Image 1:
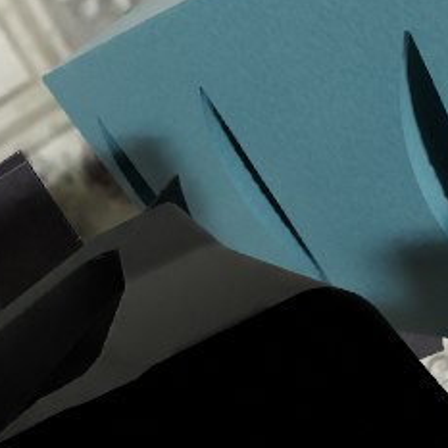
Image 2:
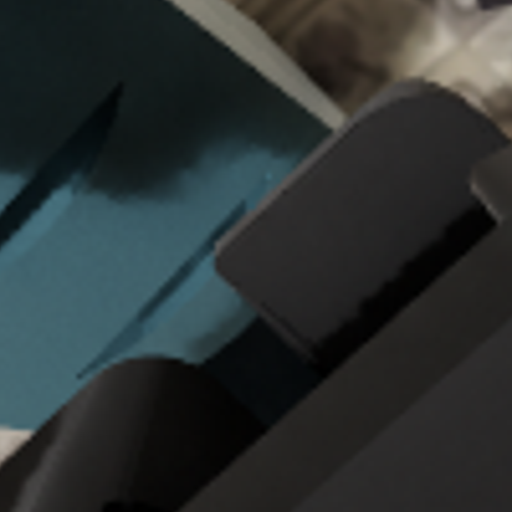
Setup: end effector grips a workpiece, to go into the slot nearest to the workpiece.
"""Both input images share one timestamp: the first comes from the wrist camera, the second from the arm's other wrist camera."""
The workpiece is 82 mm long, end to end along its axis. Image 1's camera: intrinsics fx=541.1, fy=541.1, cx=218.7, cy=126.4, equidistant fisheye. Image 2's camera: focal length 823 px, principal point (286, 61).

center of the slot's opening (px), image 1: (258, 199)
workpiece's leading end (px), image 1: (236, 274)
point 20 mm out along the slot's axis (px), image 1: (197, 272)
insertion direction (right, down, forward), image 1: [0.58, -0.60, 0.54]
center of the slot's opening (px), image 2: (187, 281)
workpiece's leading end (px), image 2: (255, 302)
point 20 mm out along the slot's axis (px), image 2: (240, 362)
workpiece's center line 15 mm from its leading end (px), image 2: (293, 364)
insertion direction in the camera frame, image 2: [-0.54, -0.53, 0.65]
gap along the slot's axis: 13.2 mm
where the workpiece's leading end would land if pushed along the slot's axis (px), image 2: (220, 253)
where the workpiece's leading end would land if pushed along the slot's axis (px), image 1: (273, 227)
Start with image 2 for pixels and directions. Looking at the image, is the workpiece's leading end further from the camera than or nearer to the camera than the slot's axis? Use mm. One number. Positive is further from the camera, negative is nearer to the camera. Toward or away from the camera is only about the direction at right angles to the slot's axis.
-1.3
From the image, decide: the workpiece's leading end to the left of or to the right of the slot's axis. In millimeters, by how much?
right, 8.0 mm
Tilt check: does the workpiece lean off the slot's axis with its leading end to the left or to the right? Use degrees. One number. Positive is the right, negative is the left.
3
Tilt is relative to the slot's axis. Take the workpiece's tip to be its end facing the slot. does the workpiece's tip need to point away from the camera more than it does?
no
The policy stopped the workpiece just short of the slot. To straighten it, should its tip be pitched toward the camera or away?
Its tip should be pitched toward the camera.
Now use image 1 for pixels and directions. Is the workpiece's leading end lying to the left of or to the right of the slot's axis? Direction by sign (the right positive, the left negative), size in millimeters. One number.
5.9
